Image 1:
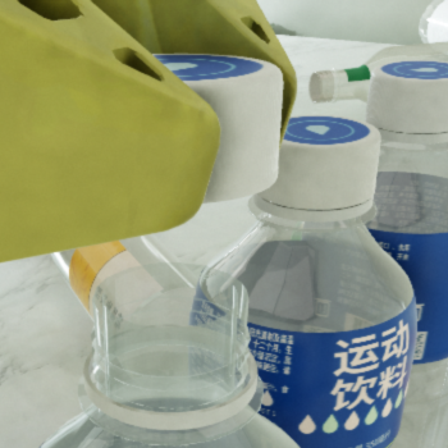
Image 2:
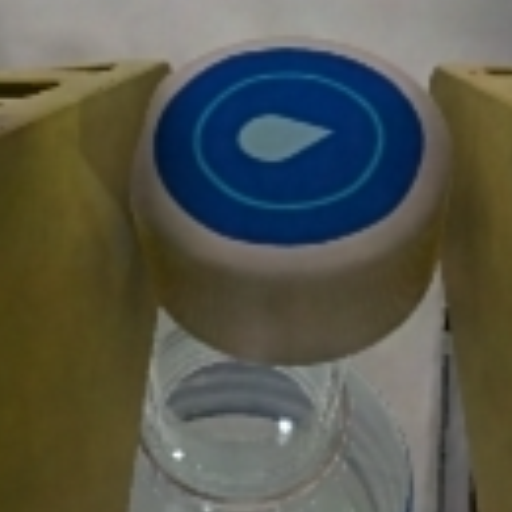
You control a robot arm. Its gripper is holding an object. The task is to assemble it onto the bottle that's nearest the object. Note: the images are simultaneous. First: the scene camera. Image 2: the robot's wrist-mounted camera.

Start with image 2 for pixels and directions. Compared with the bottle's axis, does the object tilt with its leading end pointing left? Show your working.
Leading end at (289,235)
10 mm back along its center line: (288,173)
If it were straight, that would be at (296,172)
The difference has a component of 7.8 px left
At about 10.57 px/mm, that's 7.8 / 10.57 = 0.7 mm
Its top leans asin(0.7 / 10) = 4° that way, so its leading end points right
=> No
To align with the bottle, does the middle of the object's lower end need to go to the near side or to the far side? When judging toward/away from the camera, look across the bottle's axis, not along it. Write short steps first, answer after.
Image 2: leading end at (289,235), bottle at (241,356)
Image 1: leading end at (171,174), bottle at (169,295)
Let g be the gap along the axis, d the offset away from image 2's camera, and s the offset to the right in image 2
s ≈ 4.5 mm
In image 2 it looks 12.8 mm out along the axis: 0.47 g + 0.88 d - 0.04 s = 12.8
In image 1 it looks 17.9 mm out along the axis: 0.89 g - 0.2 d - 0.41 s = 17.9
Solving: g = 22.8 mm, d = 2.6 mm
=> Near side
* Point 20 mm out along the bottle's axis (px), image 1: (170,180)
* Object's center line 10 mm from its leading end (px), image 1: (173,105)
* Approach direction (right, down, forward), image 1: [0.05, 0.85, 0.53]
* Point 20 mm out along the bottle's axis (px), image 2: (244,267)
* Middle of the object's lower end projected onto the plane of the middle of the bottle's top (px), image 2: (278,342)
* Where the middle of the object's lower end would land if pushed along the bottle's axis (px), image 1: (171,309)
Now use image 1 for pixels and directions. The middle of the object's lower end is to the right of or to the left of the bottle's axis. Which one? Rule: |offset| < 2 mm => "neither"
neither
